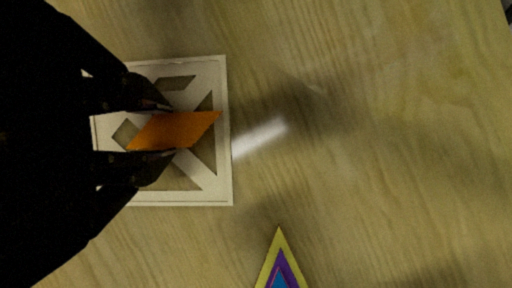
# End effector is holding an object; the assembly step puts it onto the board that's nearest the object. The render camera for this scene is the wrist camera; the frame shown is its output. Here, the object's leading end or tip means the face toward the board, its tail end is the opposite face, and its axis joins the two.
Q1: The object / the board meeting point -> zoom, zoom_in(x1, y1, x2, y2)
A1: zoom_in(70, 8, 350, 288)
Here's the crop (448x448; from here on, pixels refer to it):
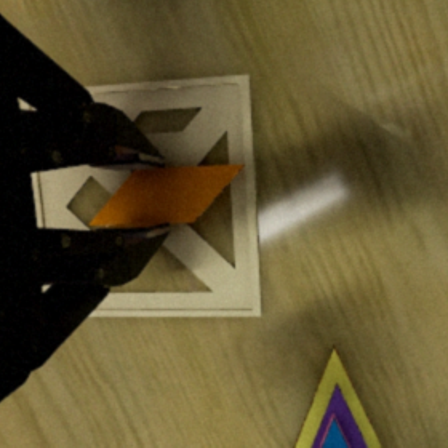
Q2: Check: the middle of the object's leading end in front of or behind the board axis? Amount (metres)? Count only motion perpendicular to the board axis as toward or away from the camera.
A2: 0.0162 m in front
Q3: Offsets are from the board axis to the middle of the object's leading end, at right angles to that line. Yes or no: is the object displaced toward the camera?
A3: Yes
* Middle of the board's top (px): (142, 203)
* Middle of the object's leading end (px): (166, 195)
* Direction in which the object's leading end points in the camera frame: [0.08, -0.10, 0.99]
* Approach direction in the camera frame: [0.08, -0.09, 0.99]
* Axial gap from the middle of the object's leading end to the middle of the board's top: 0.0030 m
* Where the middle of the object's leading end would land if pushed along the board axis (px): (168, 195)
